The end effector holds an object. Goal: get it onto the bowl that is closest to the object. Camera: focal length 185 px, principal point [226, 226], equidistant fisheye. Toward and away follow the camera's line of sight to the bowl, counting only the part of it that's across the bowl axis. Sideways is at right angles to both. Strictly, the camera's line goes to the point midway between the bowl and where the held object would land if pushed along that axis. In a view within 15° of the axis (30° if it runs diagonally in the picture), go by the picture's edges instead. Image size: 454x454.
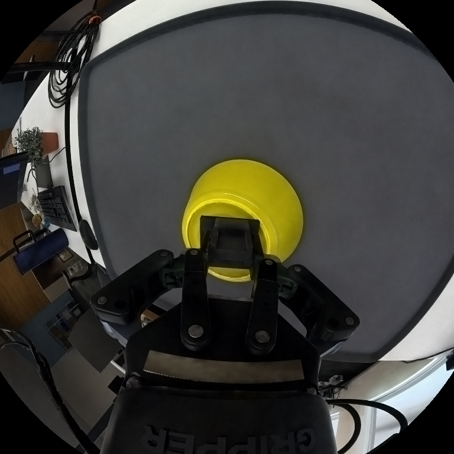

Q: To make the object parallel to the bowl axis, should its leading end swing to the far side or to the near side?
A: Near side
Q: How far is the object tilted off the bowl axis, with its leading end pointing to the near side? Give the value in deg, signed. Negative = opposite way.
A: -11
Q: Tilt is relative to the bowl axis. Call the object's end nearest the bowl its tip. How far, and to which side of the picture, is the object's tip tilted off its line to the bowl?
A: 16° to the left
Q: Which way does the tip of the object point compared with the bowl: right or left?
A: Left
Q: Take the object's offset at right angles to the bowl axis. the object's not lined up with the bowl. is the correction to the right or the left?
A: to the left
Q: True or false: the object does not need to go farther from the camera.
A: False
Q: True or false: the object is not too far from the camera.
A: True
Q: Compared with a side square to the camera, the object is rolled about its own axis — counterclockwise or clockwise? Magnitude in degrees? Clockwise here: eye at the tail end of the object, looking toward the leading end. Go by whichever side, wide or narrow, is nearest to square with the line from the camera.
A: 2° clockwise
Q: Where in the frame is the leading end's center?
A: [228, 243]
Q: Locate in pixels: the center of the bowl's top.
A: [224, 242]
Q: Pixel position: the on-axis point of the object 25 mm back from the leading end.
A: [227, 257]
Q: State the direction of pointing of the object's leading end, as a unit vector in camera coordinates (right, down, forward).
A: [0.02, -0.42, 0.91]
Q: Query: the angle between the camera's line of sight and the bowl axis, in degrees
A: 37
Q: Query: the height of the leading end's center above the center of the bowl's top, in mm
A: 15.7
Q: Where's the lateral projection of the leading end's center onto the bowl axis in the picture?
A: [219, 249]
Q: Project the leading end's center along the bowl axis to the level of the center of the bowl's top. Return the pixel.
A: [232, 237]
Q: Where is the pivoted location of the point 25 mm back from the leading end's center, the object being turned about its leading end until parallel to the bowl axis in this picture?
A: [218, 256]
